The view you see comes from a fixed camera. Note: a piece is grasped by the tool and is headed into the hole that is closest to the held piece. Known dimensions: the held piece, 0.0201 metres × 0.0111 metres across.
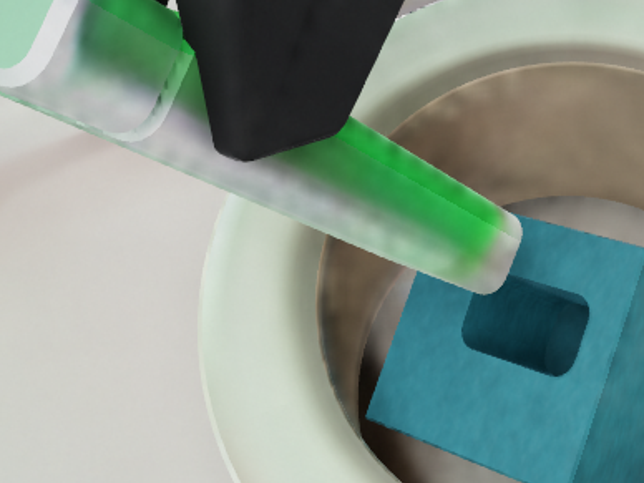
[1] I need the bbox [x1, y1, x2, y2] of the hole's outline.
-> [455, 266, 595, 382]

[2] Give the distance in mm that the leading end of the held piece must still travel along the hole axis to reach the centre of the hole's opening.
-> 20 mm

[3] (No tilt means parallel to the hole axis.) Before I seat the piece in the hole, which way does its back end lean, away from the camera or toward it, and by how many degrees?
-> Toward the camera, by 14 degrees.

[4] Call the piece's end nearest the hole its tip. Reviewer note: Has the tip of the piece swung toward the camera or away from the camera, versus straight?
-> The tip has swung 14° away from the camera.

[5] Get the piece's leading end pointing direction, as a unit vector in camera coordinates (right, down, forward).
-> [0.29, 0.28, 0.92]

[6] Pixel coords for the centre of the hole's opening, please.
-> (523, 322)

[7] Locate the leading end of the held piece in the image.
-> (450, 237)

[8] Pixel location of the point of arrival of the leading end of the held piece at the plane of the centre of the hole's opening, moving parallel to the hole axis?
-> (535, 273)

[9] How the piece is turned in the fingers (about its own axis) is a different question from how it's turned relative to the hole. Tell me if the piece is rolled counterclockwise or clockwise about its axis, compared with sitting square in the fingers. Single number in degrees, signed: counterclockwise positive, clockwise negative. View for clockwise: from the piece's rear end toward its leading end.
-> -2

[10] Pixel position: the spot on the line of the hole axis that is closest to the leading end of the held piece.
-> (437, 290)

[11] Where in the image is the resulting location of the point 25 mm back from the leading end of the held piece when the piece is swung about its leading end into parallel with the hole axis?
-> (320, 182)

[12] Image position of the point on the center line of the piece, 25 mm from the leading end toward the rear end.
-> (361, 192)
